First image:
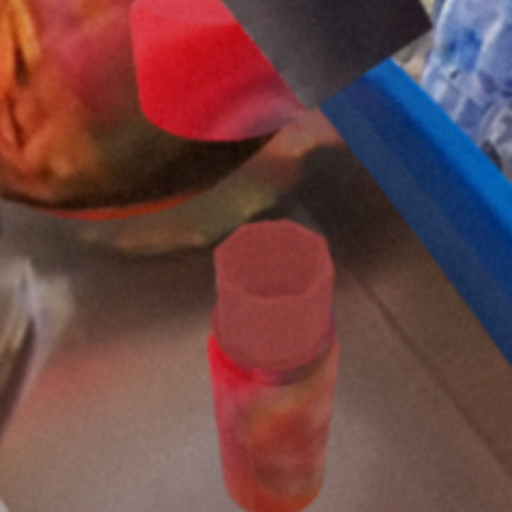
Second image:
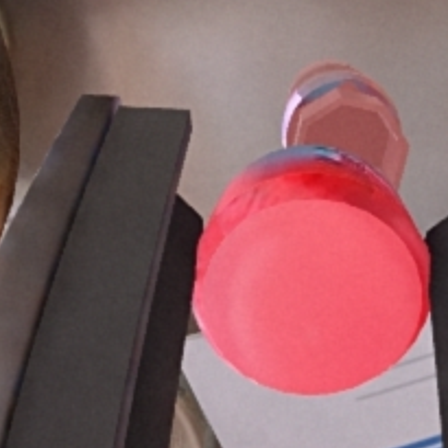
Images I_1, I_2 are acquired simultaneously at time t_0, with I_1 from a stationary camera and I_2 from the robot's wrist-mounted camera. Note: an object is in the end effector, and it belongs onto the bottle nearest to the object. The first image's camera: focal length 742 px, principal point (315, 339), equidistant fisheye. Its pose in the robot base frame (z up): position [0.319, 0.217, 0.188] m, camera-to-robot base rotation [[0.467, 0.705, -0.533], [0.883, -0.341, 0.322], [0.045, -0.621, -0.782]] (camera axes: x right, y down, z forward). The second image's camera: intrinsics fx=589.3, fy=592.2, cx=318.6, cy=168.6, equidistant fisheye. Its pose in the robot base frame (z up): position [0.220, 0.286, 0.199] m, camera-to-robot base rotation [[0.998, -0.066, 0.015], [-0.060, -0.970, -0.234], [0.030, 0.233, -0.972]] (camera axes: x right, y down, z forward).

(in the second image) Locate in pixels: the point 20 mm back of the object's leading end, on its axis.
(312, 307)

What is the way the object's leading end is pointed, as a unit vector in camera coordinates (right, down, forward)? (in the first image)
[-0.04, 0.62, 0.78]

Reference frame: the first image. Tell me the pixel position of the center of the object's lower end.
(226, 92)

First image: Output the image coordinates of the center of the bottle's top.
(273, 259)

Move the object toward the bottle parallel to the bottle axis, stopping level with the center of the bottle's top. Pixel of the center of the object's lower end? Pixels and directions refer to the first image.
(232, 238)

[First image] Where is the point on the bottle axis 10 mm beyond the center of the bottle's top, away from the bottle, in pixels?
(273, 221)

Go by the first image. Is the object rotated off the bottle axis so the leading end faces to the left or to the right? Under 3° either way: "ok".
ok

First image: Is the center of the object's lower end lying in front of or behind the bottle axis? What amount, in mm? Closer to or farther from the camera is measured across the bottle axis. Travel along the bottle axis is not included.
Behind, 6.2 mm

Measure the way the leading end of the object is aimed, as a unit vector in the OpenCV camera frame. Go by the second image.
[-0.02, -0.24, 0.97]

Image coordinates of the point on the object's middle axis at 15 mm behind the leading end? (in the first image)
(223, 13)

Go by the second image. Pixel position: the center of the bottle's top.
(351, 156)

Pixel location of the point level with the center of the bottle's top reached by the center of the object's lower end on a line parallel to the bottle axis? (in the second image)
(307, 182)

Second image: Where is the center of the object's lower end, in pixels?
(310, 243)

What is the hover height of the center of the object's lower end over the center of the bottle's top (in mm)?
34.1 mm
